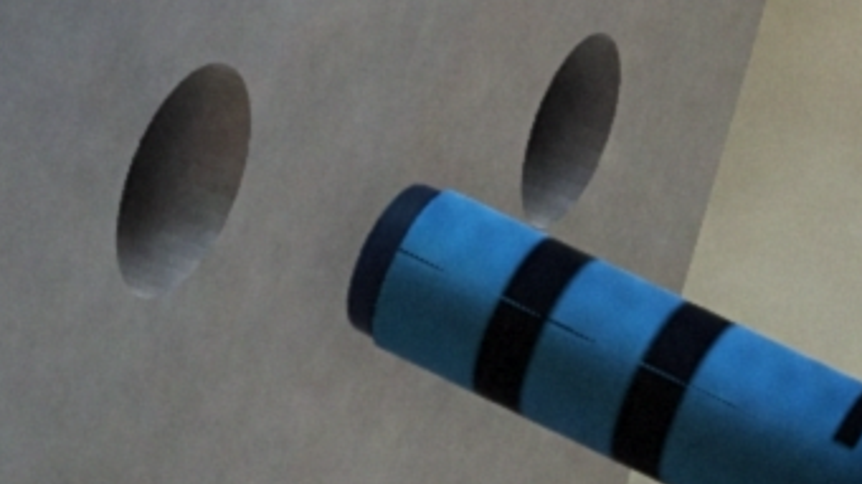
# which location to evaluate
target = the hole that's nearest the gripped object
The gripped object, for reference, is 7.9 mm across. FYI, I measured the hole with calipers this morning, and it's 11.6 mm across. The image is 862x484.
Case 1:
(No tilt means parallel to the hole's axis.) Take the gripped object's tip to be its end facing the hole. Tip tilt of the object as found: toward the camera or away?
As found, the tip is tilted 7° toward the camera.
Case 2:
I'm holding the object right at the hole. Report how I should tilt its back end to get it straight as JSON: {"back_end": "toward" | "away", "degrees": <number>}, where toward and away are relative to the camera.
{"back_end": "toward", "degrees": 7}
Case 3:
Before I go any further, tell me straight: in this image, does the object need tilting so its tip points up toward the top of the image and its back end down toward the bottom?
No
